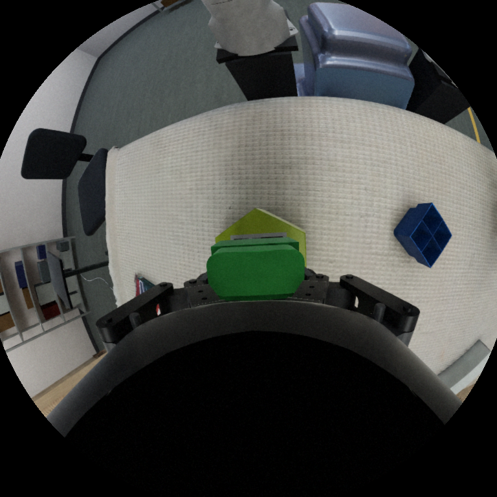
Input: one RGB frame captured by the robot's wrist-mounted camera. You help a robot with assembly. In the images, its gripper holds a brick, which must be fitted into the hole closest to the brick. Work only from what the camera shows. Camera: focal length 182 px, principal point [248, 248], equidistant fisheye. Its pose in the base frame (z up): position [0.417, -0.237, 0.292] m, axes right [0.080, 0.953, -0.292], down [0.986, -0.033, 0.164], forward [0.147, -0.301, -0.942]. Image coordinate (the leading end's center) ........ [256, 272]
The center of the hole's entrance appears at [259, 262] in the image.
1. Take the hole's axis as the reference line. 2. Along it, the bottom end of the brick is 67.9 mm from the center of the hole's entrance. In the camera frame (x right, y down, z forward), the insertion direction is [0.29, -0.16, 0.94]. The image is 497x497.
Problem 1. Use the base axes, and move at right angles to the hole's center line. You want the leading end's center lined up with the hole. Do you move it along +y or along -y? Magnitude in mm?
14.1 mm -y

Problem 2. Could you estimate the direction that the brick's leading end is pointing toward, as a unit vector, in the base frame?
[-0.01, -0.26, -0.96]

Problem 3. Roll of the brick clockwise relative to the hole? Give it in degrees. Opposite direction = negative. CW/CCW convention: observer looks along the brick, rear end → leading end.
+1

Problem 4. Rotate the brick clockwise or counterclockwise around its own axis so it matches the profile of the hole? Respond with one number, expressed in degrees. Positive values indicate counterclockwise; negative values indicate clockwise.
+1

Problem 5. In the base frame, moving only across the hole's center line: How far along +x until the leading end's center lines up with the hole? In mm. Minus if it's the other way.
+6.7

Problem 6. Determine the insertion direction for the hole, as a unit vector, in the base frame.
[0.00, 0.00, -1.00]

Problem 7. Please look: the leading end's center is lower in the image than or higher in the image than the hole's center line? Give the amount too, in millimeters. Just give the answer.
7.8 mm higher
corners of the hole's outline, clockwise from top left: [233, 238], [282, 236], [284, 285], [238, 285]
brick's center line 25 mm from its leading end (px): [256, 281]
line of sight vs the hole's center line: 19°
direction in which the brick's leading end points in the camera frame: [0.03, -0.16, 0.99]
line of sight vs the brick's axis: 17°
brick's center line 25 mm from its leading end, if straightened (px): [248, 281]
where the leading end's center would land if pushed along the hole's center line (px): [269, 257]
